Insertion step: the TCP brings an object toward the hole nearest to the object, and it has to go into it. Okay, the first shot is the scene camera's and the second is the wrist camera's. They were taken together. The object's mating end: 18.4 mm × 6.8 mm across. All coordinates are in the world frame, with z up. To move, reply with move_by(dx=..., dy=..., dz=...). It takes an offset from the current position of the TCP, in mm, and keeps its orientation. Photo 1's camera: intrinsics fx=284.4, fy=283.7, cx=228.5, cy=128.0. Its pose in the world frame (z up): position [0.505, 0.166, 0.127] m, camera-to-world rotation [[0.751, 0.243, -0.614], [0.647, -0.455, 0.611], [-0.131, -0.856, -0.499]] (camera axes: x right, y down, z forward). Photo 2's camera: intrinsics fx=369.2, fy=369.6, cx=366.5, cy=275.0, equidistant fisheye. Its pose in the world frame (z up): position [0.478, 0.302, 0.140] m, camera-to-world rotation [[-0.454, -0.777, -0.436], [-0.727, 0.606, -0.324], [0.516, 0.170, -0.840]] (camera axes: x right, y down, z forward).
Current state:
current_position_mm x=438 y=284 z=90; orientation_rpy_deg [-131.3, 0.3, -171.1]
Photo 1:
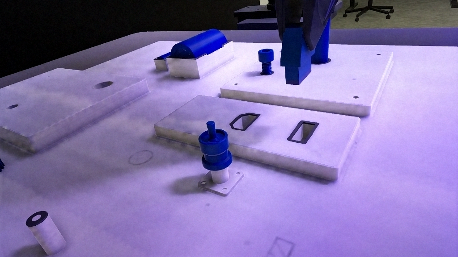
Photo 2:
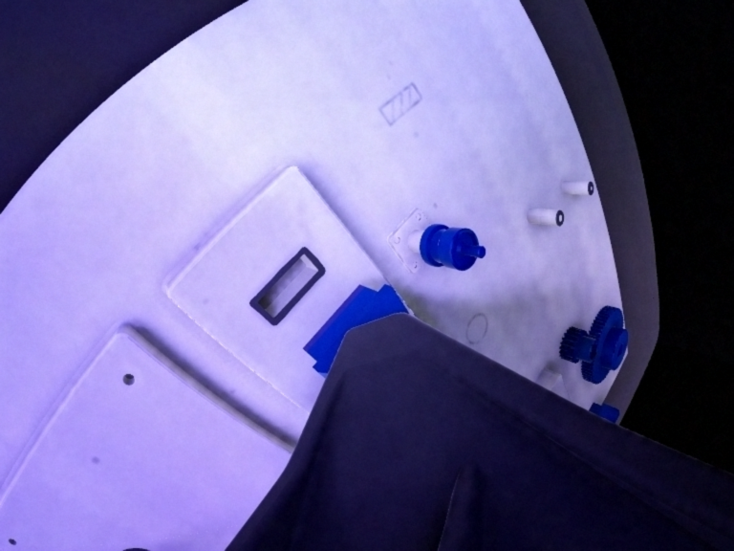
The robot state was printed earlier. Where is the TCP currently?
x=438 y=284 z=90
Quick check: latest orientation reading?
[-131.3, 0.3, -171.1]
